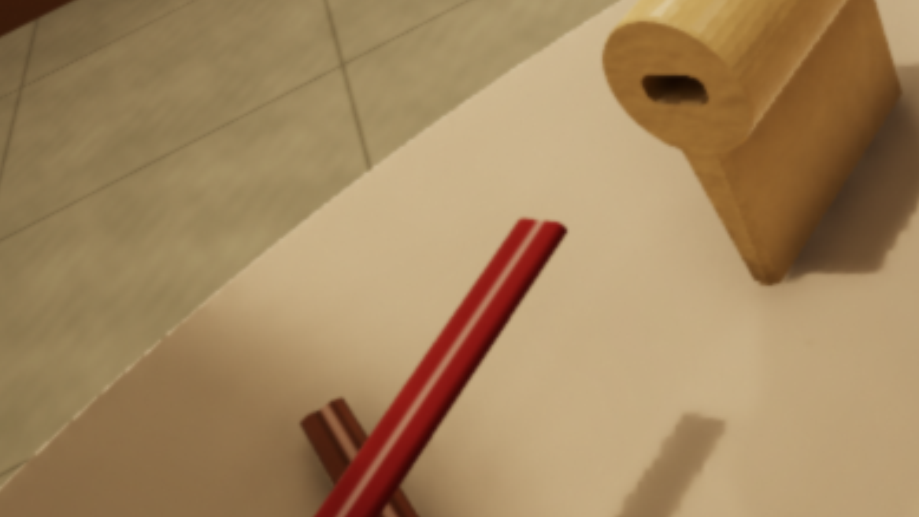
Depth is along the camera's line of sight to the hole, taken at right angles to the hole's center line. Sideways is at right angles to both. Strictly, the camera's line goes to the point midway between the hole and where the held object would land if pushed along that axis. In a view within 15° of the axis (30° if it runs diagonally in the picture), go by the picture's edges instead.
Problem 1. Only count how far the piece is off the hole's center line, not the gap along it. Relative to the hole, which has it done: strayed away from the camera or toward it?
toward
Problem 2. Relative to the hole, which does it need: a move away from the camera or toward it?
away
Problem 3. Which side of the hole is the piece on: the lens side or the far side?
the lens side
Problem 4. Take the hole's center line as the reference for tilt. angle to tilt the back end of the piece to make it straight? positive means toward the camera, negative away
+4°
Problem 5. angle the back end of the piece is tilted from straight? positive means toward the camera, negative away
-4°
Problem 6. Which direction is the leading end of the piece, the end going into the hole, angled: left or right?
left
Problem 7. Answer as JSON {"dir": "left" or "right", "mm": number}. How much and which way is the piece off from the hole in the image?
{"dir": "left", "mm": 1.7}
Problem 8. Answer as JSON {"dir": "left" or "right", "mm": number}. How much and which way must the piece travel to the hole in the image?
{"dir": "right", "mm": 1.7}
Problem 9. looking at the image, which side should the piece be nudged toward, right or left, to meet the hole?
right
